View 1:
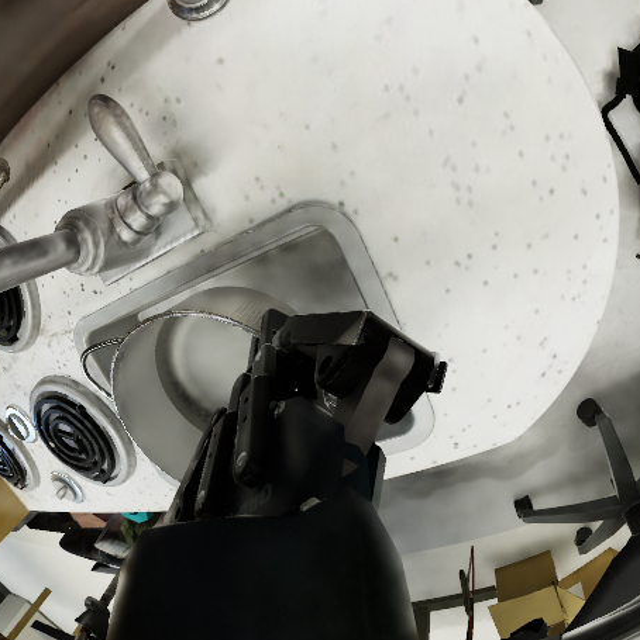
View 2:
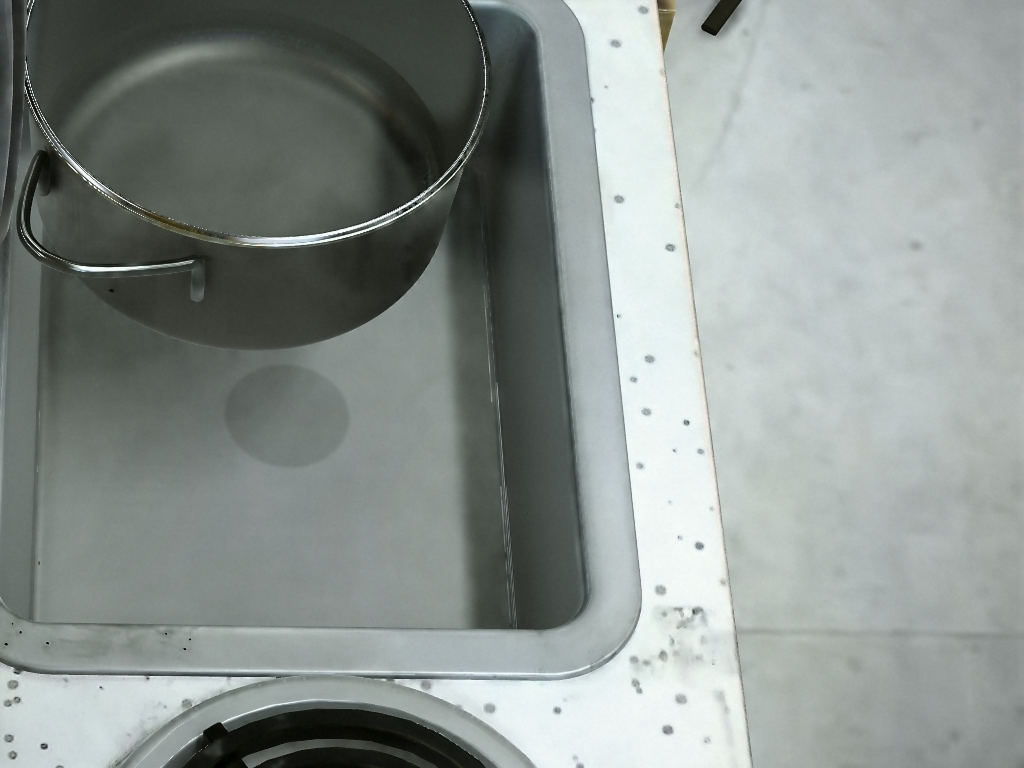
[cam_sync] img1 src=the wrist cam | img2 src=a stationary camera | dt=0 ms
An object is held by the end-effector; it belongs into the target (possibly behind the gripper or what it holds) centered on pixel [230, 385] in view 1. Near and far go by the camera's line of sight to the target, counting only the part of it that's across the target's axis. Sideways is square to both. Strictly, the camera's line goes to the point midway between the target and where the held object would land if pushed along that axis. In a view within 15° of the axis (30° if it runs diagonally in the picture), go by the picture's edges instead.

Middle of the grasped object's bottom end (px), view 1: [244, 366]
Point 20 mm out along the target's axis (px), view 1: [219, 400]
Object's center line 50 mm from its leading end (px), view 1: [216, 408]
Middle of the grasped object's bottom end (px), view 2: [240, 199]
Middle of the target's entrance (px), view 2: [286, 286]
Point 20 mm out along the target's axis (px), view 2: [292, 244]
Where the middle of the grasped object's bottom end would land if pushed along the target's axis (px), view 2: [238, 218]
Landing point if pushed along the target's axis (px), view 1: [249, 360]
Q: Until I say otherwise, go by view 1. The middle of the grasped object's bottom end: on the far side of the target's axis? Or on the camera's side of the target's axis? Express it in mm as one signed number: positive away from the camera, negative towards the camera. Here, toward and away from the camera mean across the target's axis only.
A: -27.7
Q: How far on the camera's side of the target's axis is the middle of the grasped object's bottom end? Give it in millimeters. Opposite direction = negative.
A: 27.7
